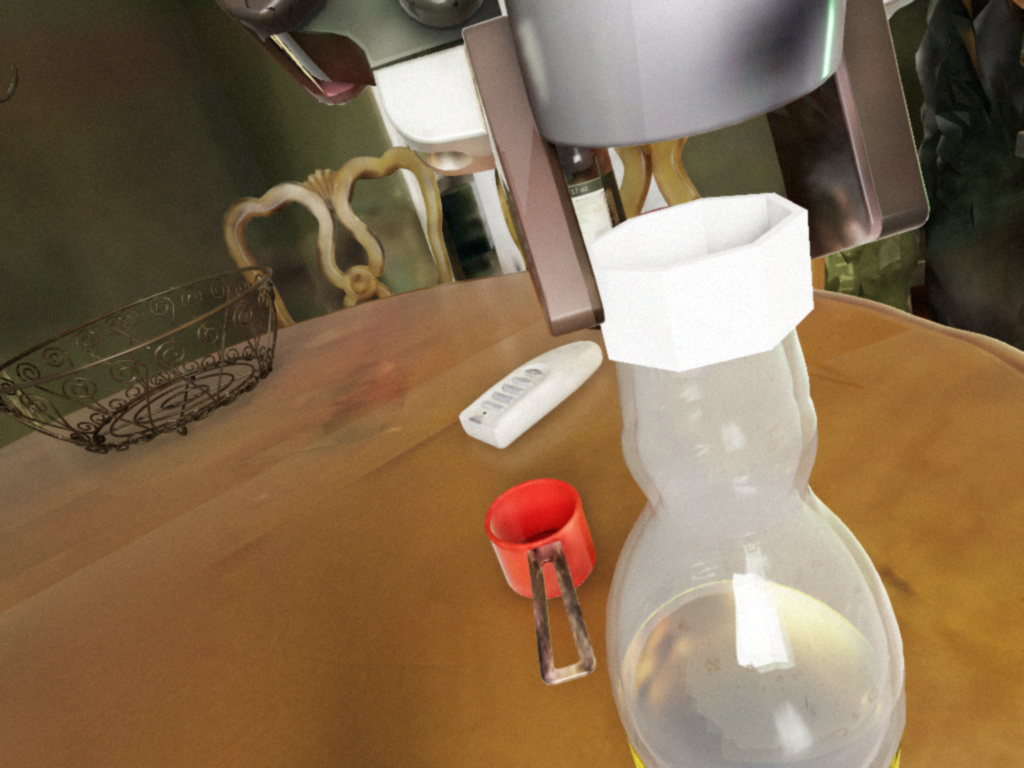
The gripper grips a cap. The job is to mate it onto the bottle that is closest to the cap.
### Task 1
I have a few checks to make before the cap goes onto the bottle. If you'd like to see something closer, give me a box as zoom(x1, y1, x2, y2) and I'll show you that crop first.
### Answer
zoom(460, 0, 910, 450)
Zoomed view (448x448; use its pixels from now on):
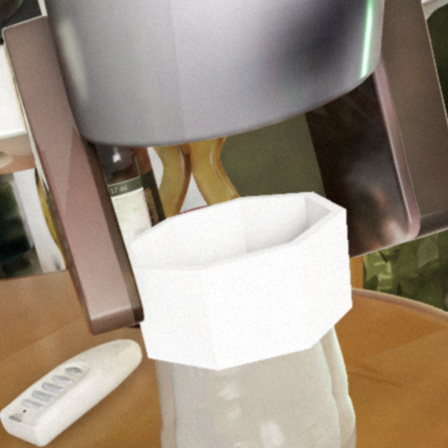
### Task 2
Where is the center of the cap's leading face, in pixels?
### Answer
(215, 93)
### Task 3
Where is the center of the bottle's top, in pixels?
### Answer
(223, 228)
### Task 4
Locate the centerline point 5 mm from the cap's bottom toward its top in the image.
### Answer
(211, 47)
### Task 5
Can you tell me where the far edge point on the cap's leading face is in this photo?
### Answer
(210, 61)
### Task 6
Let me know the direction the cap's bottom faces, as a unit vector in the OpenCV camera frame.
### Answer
[0.25, 0.77, 0.58]
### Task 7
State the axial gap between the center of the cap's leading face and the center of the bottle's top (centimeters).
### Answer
1.74 cm
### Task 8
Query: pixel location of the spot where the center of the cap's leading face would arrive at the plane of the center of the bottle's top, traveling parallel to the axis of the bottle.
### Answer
(236, 232)
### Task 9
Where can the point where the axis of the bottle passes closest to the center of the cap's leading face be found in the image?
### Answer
(201, 95)
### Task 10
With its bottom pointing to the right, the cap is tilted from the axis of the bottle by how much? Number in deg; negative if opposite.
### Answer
-4
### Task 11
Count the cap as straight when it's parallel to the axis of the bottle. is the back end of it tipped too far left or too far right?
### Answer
right
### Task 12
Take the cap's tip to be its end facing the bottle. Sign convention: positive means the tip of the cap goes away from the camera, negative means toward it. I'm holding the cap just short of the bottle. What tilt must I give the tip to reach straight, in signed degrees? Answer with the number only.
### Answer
-9
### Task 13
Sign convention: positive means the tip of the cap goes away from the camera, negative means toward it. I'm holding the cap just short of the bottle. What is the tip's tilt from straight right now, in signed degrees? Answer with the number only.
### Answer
9
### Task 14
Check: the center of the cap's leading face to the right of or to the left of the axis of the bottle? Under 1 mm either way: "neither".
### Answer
Right
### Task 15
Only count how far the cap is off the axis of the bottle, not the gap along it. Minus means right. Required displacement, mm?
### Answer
1.6 mm
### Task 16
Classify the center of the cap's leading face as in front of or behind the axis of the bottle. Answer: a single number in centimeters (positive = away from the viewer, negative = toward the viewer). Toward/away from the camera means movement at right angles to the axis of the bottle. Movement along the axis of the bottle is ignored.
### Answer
-0.31
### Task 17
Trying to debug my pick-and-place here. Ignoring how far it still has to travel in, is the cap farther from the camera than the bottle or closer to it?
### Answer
Closer
